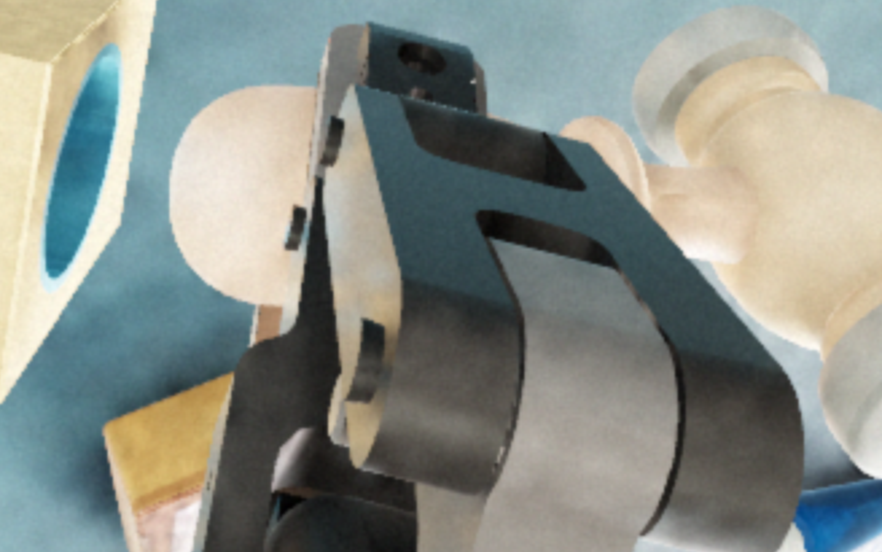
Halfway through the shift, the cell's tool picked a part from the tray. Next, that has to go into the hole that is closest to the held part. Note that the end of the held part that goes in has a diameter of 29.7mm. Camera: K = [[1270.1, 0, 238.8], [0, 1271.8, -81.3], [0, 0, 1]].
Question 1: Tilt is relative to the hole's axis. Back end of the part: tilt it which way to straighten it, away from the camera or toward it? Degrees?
Toward the camera, 21°

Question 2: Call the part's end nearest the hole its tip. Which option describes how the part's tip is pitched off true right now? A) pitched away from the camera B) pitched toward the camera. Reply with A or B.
B

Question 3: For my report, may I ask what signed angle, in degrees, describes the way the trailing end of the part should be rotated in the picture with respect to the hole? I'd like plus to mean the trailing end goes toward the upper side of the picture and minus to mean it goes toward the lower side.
-11°

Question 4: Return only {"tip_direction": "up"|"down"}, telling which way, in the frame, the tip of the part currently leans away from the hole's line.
{"tip_direction": "down"}

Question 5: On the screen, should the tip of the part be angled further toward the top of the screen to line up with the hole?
Yes
